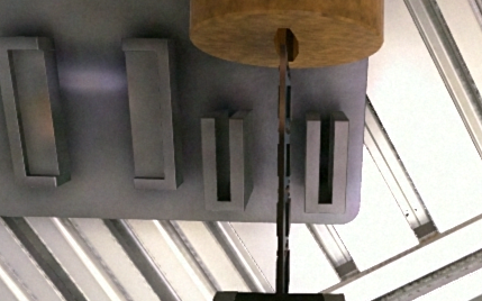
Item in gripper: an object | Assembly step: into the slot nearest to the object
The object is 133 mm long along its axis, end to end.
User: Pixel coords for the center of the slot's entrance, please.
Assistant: [286, 47]

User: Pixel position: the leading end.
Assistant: [286, 61]

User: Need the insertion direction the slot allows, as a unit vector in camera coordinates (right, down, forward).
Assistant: [0.02, -1.00, 0.03]

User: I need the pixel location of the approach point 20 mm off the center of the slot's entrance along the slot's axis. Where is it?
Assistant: [285, 118]

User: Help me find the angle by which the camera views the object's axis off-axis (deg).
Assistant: 75°

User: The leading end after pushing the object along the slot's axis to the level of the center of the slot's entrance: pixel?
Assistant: [286, 44]

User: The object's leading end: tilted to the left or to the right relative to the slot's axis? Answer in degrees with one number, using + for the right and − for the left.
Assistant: -1

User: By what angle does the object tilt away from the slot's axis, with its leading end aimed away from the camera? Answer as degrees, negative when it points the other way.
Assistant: 1

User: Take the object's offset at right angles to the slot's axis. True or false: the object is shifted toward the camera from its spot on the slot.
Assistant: True

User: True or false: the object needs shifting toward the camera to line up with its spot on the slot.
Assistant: False
